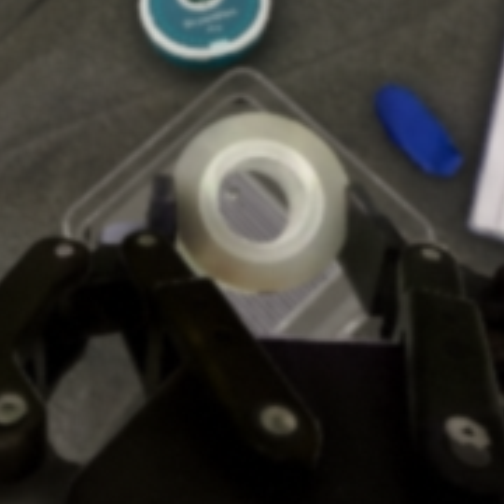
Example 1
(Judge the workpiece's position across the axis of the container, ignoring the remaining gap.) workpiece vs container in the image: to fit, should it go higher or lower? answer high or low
low

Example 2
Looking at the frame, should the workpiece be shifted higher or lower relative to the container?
Lower

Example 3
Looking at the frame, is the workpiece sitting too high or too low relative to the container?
Too high

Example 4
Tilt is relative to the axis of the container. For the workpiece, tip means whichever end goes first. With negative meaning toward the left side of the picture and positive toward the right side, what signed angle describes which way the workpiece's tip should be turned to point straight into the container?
+5°

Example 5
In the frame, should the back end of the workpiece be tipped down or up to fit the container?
up

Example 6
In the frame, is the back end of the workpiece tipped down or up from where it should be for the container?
down
